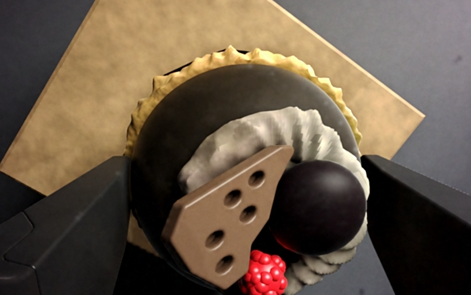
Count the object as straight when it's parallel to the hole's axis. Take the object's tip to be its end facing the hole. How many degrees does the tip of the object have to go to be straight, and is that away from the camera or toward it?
4°, away from the camera
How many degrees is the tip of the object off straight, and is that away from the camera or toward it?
4°, toward the camera
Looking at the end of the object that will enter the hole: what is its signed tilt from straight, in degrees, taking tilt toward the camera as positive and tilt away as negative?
4°
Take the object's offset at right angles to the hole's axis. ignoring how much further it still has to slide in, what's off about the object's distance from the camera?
it's too close
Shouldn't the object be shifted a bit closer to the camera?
No
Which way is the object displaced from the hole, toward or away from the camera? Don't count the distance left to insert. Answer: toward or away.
toward
